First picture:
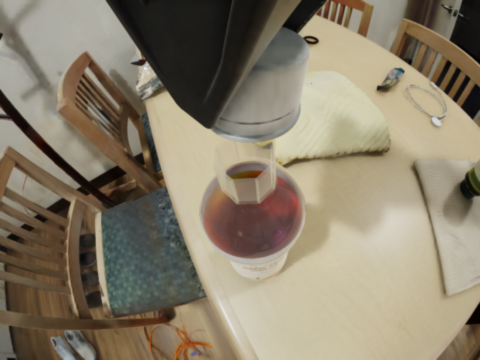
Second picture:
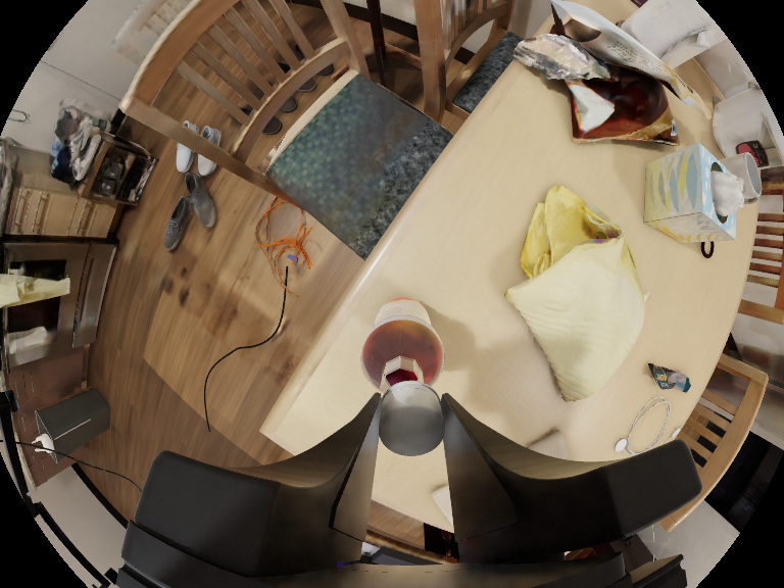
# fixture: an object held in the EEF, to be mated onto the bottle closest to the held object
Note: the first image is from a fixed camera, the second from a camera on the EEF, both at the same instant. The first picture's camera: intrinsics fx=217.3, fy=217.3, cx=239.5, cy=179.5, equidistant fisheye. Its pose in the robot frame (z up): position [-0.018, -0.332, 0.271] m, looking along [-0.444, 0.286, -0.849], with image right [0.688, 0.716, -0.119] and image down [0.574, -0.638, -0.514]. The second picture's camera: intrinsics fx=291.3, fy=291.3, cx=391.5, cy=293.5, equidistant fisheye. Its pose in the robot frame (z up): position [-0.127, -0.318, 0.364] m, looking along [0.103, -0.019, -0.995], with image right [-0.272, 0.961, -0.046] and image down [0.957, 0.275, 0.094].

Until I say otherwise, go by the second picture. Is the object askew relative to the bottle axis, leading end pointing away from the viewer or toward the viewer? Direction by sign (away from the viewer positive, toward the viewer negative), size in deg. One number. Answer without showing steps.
-4
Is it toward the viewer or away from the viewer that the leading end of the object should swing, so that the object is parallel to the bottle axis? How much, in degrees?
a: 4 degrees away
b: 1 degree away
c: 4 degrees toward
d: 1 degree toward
a
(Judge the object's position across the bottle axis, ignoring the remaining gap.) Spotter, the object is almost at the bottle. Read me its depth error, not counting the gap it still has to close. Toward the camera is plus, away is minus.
-3 mm
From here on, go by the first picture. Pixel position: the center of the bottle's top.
(243, 154)
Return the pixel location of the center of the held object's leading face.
(250, 105)
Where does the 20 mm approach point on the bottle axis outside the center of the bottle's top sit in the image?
(237, 117)
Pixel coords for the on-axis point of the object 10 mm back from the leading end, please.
(250, 80)
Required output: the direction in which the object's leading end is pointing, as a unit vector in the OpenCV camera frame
[0.05, 0.49, 0.87]
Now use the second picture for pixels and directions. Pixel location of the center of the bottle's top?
(401, 386)
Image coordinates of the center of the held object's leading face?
(410, 406)
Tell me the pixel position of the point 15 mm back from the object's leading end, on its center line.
(411, 423)
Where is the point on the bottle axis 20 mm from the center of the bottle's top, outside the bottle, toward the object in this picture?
(401, 401)
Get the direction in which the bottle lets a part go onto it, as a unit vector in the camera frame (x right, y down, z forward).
[0.05, -0.09, 0.99]
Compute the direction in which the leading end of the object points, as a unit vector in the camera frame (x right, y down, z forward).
[0.04, -0.17, 0.99]
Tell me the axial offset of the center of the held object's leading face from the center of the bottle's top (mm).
22
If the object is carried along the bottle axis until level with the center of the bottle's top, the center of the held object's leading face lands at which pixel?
(410, 390)
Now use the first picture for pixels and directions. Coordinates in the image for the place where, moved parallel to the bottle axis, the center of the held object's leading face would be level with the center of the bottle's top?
(255, 148)
